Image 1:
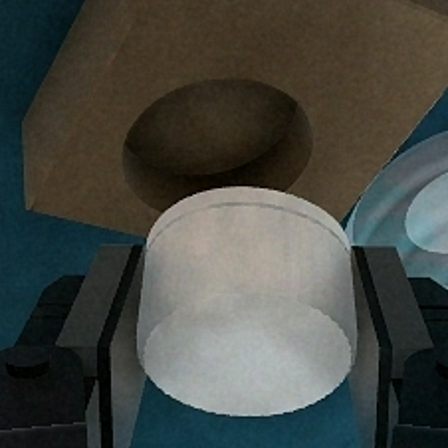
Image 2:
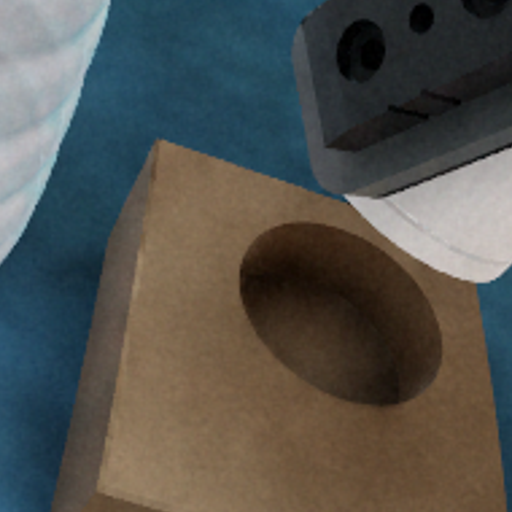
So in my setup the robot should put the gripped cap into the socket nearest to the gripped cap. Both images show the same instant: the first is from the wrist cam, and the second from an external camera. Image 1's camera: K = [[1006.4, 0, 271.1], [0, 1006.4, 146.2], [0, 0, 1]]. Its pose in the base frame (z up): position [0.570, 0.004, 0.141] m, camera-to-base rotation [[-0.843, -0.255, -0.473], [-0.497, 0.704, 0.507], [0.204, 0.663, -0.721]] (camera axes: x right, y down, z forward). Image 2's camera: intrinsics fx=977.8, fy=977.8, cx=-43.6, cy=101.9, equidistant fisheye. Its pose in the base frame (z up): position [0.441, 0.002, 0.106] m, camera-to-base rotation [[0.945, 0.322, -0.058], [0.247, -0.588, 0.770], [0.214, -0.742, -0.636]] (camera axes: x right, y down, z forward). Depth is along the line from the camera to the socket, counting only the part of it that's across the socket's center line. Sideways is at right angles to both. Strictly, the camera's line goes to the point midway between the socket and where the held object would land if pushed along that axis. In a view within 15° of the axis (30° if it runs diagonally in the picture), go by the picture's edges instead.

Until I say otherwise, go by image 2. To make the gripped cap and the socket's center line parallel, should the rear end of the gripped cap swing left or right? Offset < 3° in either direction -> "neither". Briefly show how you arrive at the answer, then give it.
Leading end at (408, 192)
10 mm back along its center line: (456, 137)
If it were straight, that would be at (447, 135)
The difference has a component of 8.6 px right
At about 7.86 px/mm, that's 8.6 / 7.86 = 1.1 mm
Its rear end leans asin(1.1 / 10) = 6° that way, so its leading end points left
Final answer: Left
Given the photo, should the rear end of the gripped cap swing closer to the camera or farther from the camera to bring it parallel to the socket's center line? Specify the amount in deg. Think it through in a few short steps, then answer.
Leading end at (408, 192)
10 mm back along its center line: (456, 137)
If it were straight, that would be at (447, 135)
The difference has a component of 6.1 px farther from the camera
At about 3.83 px/mm, that's 6.1 / 3.83 = 1.6 mm
Its rear end leans asin(1.6 / 10) = 9° that way, so its leading end points closer to the camera
Final answer: 9° closer
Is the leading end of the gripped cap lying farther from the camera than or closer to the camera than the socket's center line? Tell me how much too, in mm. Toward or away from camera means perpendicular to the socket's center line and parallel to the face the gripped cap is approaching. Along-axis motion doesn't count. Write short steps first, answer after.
Image 2: leading end at (408, 192), socket at (344, 309)
Image 1: leading end at (248, 253), socket at (219, 152)
Let g be the gap along the axis, d the offset away from image 2's camera, and s the offset to the right in image 2
s ≈ -2.4 mm
In image 2 it looks 17.0 mm out along the axis: 0.77 g + 0.64 d + 0.01 s = 17.0
In image 1 it looks 0.6 mm across the axis (right is positive): -0.92 d - 0.38 s = 0.6
Solving: g = 21.8 mm, d = 0.3 mm
Final answer: 0.3 mm farther
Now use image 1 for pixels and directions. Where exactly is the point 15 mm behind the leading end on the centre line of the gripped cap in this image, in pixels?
(248, 329)
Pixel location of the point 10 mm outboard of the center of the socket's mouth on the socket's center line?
(229, 193)
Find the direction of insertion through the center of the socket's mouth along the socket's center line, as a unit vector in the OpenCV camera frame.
[-0.20, -0.66, 0.72]
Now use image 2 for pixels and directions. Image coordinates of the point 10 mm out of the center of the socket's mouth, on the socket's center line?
(379, 264)
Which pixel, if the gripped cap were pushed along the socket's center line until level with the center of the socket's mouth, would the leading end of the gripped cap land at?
(332, 298)
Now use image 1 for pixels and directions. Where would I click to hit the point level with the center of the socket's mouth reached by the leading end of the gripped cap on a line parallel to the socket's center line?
(225, 161)
